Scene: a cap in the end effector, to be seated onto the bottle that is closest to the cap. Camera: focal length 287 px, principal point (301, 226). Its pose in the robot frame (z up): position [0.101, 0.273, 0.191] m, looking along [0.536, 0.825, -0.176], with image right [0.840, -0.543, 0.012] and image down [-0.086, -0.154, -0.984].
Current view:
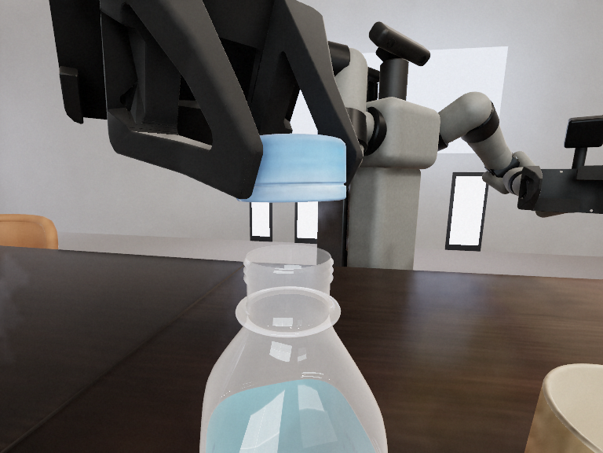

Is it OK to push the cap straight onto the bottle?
No. Swing the cap's top 2° nearer to the camera, pivoting on its leading end. Move the cap 0.8 mm to the left and 1.8 mm further from the camera. Then push it straight on.
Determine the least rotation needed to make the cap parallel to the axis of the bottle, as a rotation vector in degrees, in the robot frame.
[3, 0, 0]
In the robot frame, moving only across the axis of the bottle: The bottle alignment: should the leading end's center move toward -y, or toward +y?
+y
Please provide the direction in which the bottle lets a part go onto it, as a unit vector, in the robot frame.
[0.00, 0.00, -1.00]
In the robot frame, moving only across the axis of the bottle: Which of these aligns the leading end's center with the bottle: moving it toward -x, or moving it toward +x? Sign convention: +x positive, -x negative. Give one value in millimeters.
+0.3
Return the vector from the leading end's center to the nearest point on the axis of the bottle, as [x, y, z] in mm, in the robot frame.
[0.3, 2.0, 0.0]
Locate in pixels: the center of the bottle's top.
(288, 256)
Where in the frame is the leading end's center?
(291, 199)
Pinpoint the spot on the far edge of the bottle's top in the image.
(288, 245)
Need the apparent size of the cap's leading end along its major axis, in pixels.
110
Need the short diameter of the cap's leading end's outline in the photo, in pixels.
5
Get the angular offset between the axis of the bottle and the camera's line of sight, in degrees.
74
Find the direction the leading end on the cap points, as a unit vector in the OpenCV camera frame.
[0.02, 0.99, 0.14]
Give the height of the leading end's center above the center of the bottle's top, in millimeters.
17.3
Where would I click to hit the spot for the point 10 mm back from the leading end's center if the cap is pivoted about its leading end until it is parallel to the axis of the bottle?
(291, 163)
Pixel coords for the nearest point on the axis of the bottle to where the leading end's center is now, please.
(288, 199)
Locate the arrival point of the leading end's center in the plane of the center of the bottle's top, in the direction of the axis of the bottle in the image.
(291, 258)
